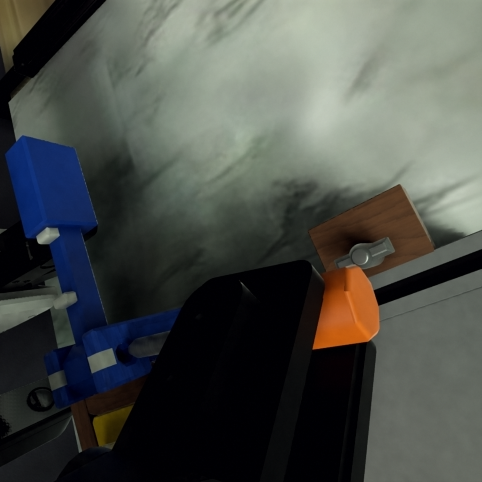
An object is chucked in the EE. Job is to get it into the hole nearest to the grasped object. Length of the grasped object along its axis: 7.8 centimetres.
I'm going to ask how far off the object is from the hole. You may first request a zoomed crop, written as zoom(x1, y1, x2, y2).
zoom(90, 300, 190, 400)
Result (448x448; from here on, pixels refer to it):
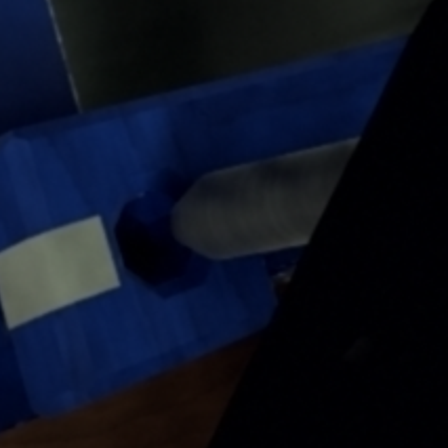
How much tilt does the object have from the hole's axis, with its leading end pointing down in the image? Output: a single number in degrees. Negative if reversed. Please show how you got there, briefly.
Leading end at (184, 222)
10 mm back along its center line: (273, 203)
If it were straight, that would be at (276, 181)
The difference has a component of 18.6 px down in the image
At about 14.74 px/mm, that's 18.6 / 14.74 = 1.3 mm
Its back end leans asin(1.3 / 10) = 7° that way, so its leading end points up in the image
So: -7
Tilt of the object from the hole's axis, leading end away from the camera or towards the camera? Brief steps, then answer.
Leading end at (184, 222)
10 mm back along its center line: (273, 203)
If it were straight, that would be at (276, 181)
The difference has a component of 9.8 px towards the camera
At about 11.12 px/mm, that's 9.8 / 11.12 = 0.9 mm
Its back end leans asin(0.9 / 10) = 5° that way, so its leading end points away from the camera
So: away
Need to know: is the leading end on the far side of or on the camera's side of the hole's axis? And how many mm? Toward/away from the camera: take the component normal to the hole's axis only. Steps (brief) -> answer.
Leading end at (184, 222), hole at (164, 231)
Gap along the axis ≈ 1.9 mm
Pushed straight in, it lands at (167, 229)
Its miss has a component of 2.9 px away from the camera
Scale that way ≈ 11.42 px/mm
Offset = 2.9 / 11.42 = 0.3 mm
So: far side, 0.3 mm
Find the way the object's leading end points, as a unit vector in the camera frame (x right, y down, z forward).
[-0.78, 0.29, 0.56]
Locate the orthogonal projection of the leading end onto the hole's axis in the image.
(181, 224)
